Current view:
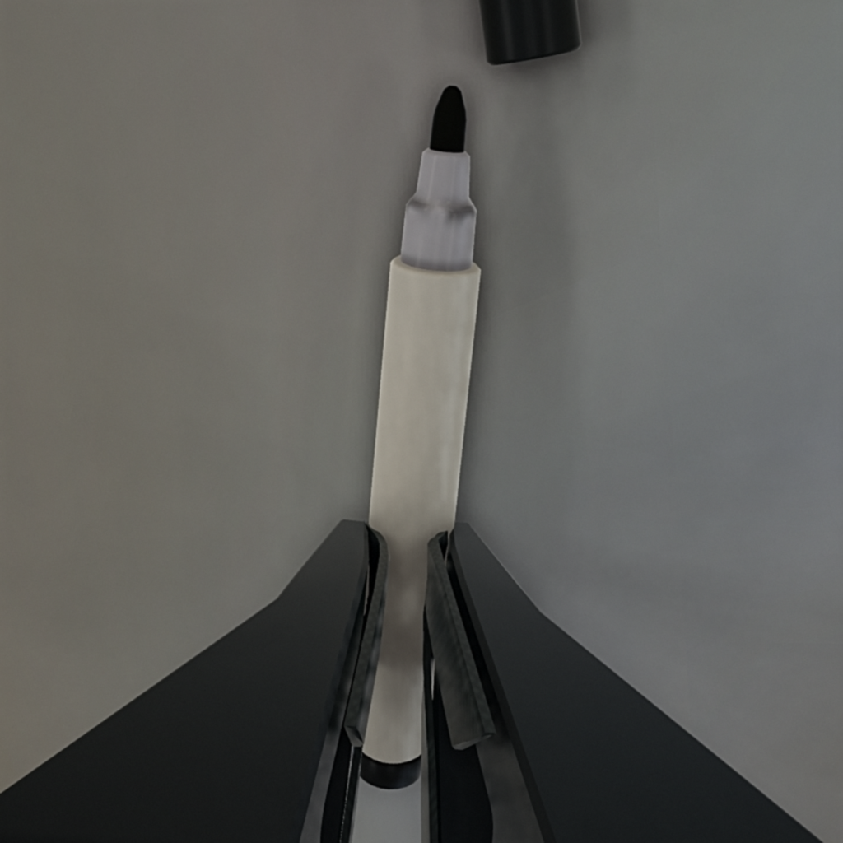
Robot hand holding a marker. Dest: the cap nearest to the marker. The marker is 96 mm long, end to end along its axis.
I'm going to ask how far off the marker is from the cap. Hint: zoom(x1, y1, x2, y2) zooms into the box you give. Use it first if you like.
zoom(270, 10, 630, 370)
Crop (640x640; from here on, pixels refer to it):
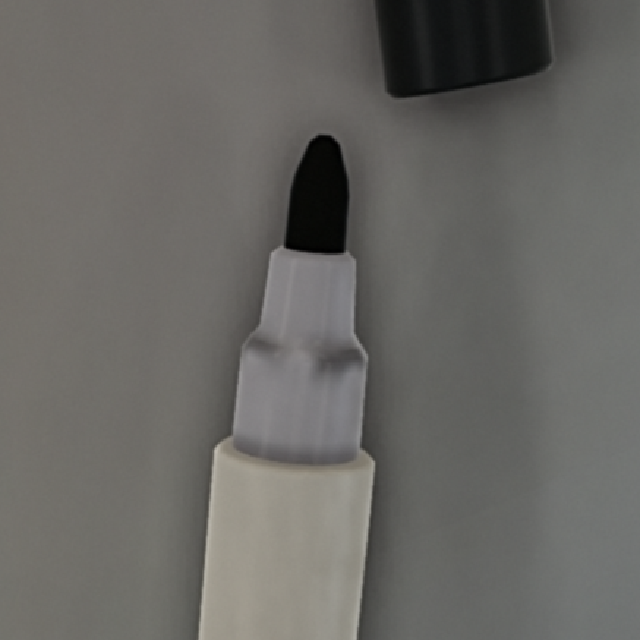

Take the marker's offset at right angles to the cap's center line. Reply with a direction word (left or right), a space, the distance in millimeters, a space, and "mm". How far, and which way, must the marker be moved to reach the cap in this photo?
right 9.4 mm

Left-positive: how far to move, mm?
-9.4 mm

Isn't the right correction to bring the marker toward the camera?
No

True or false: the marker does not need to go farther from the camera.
False
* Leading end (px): x=325, y=134
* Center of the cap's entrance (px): x=470, y=83
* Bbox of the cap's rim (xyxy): [399, 70, 540, 96]
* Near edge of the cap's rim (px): x=473, y=85
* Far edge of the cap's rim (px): x=466, y=81
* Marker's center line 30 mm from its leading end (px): x=282, y=591
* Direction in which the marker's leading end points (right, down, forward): [0.09, -0.92, -0.38]
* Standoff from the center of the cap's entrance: 1.3 mm
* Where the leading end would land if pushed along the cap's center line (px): x=321, y=112
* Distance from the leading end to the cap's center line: 9.9 mm
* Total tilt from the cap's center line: 15.0°
